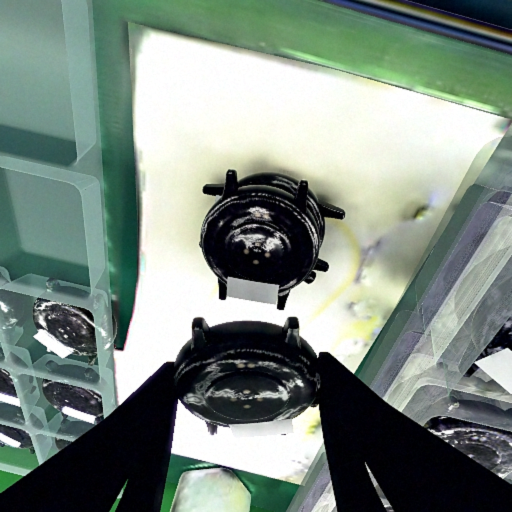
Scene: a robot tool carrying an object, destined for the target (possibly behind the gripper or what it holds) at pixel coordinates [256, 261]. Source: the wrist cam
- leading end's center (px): (247, 364)
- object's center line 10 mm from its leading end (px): (247, 393)
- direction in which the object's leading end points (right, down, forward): [-0.01, -0.59, 0.81]
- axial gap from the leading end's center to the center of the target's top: 3.1 cm
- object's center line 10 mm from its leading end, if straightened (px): (242, 391)
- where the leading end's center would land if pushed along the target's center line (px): (259, 303)

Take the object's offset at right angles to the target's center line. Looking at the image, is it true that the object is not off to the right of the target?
No

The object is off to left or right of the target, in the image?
Right

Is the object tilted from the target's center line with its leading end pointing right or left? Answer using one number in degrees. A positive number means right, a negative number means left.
-8.9

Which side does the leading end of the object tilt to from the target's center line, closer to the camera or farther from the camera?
closer

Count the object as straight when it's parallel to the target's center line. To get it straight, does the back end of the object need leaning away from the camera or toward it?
Toward the camera

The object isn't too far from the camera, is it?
Yes, it is.

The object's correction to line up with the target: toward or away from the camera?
Toward
